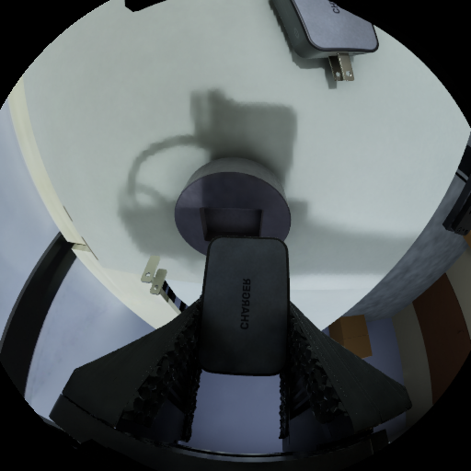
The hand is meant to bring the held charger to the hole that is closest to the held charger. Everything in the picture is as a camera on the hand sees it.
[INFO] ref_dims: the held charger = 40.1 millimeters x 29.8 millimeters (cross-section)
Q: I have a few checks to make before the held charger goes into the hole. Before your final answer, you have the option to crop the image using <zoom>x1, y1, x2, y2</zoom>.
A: <zoom>150, 100, 440, 390</zoom>
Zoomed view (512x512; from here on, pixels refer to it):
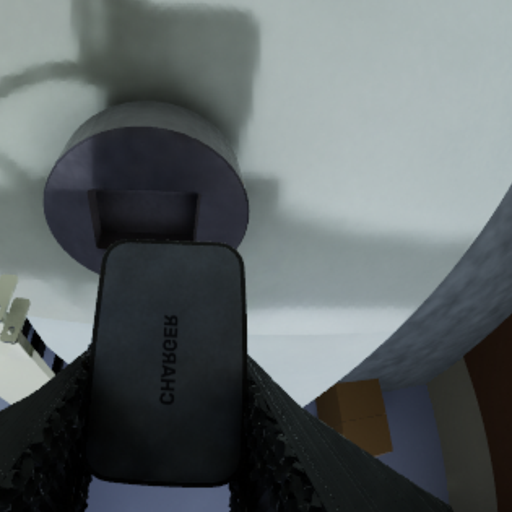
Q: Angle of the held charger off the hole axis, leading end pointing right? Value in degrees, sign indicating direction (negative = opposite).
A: -1
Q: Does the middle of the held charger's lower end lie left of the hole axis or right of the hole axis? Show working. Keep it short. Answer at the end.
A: Leading end at (173, 260), hole at (144, 223)
Gap along the axis ≈ 27.2 mm
Pushed straight in, it lands at (174, 207)
Its miss has a component of 29.1 px right
Scale that way ≈ 2.55 px/mm
Offset = 29.1 / 2.55 = 11.4 mm
So: right
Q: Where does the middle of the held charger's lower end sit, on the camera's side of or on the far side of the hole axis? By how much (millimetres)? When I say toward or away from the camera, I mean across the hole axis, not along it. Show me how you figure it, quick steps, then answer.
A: Leading end at (173, 260), hole at (144, 223)
Gap along the axis ≈ 27.2 mm
Pushed straight in, it lands at (174, 207)
Its miss has a component of 18.5 px towards the camera
Scale that way ≈ 1.93 px/mm
Offset = 18.5 / 1.93 = 9.6 mm
So: camera's side, 9.6 mm
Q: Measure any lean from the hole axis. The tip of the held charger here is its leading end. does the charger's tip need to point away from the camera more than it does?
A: yes
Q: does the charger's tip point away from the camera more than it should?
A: no
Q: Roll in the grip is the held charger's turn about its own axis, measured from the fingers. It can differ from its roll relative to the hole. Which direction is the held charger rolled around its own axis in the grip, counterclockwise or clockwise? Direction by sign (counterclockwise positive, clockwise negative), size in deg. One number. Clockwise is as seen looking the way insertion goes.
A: 0
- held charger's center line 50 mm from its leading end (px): (164, 421)
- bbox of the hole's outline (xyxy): [86, 189, 201, 253]
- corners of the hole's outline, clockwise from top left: (86, 189), (201, 192), (194, 253), (96, 248)
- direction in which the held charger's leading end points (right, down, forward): [0.06, -0.88, 0.47]
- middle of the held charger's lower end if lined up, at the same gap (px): (137, 276)
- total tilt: 17°
